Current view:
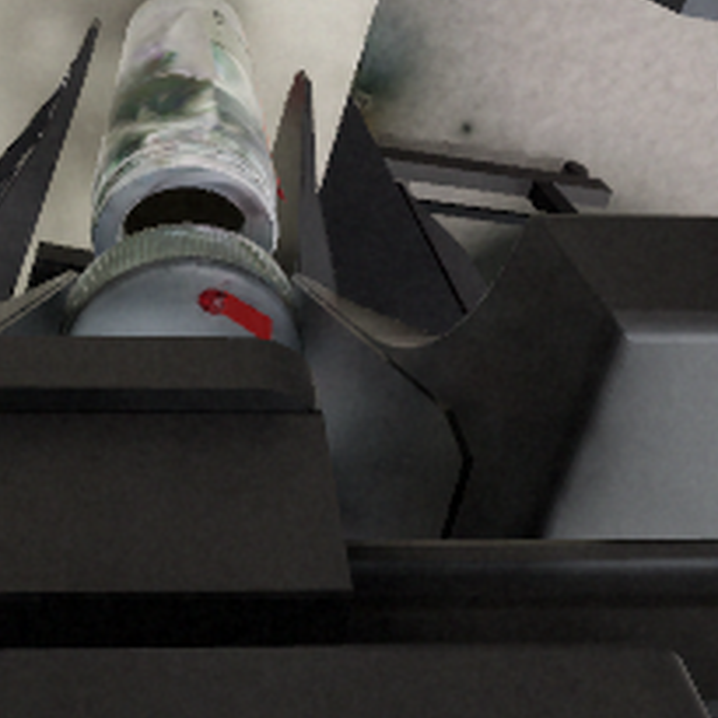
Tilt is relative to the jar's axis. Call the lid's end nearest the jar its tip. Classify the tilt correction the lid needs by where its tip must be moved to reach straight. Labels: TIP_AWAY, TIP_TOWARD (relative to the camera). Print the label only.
TIP_TOWARD
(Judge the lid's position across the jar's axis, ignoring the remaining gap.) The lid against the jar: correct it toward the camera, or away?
toward the camera
